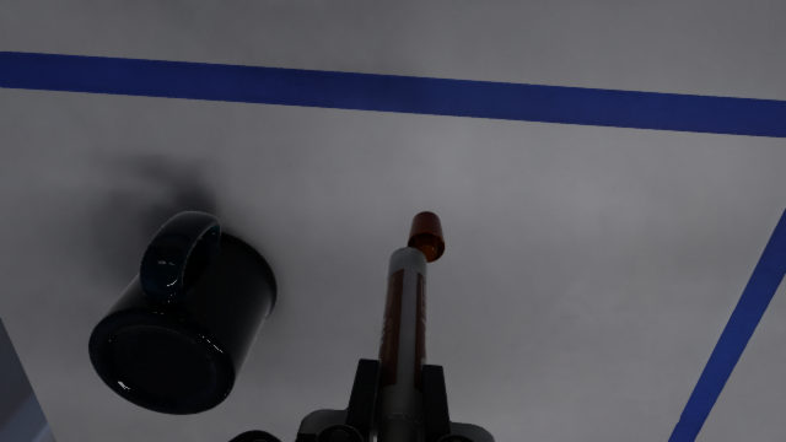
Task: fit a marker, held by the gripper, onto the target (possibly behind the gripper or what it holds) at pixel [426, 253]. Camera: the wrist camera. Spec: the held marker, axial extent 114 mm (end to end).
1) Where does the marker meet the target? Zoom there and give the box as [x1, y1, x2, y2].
[340, 180, 470, 310]
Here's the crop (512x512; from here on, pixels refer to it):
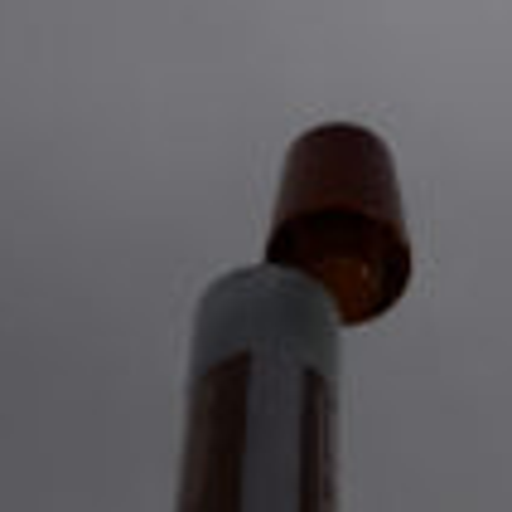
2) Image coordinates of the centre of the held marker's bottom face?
(267, 326)
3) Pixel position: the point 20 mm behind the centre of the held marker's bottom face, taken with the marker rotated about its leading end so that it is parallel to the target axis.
(262, 431)
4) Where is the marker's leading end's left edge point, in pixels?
(192, 324)
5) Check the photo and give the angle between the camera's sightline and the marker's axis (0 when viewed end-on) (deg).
33.9°
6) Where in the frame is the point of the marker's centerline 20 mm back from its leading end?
(260, 429)
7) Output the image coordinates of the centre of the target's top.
(337, 289)
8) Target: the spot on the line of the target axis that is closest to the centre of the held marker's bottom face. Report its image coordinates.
(338, 315)
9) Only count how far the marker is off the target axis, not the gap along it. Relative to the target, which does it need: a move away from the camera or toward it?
toward
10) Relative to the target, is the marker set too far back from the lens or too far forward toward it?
Too far back from the lens, 1.8 mm.
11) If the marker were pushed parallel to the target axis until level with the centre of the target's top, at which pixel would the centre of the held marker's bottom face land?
(268, 300)
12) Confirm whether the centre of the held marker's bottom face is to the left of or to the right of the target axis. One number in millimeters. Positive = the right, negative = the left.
-8.3
